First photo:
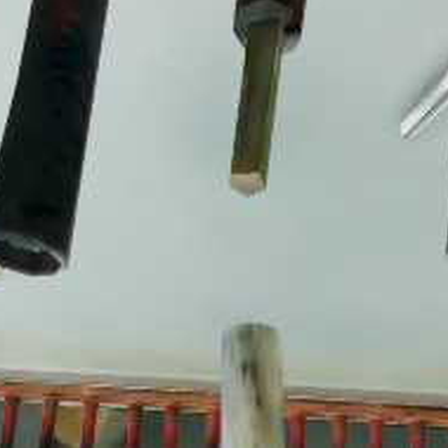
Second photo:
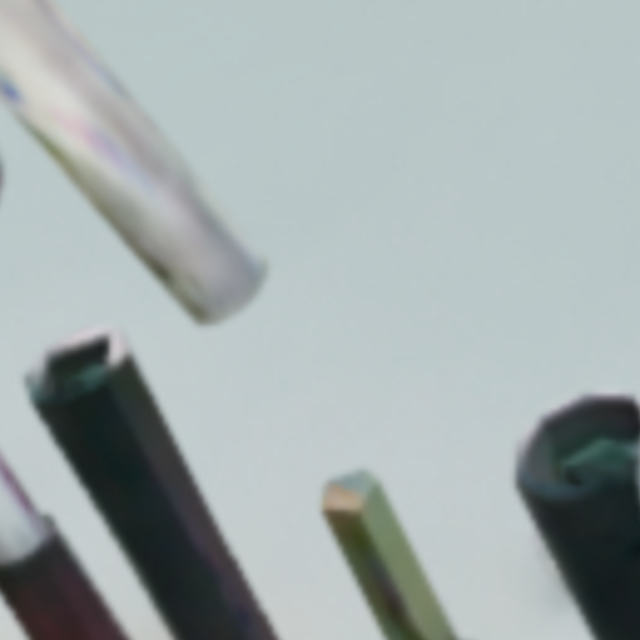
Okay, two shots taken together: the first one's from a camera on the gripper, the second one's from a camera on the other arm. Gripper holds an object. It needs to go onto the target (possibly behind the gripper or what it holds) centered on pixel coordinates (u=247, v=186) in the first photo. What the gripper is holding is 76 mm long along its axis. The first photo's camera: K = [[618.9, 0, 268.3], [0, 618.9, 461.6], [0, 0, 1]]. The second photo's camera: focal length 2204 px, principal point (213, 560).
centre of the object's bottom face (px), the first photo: (251, 339)
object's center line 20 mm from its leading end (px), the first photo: (252, 427)
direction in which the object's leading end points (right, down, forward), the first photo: [-0.02, -0.94, 0.35]
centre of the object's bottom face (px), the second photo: (228, 288)
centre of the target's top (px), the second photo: (346, 489)
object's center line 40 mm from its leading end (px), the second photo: (40, 66)
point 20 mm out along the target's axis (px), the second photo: (290, 380)
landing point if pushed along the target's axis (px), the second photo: (328, 482)
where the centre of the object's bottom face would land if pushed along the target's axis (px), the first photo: (263, 187)
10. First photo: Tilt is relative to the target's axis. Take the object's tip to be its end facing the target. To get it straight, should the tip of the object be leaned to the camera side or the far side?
Lean it 10° to the camera side.
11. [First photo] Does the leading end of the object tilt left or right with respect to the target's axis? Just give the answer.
left
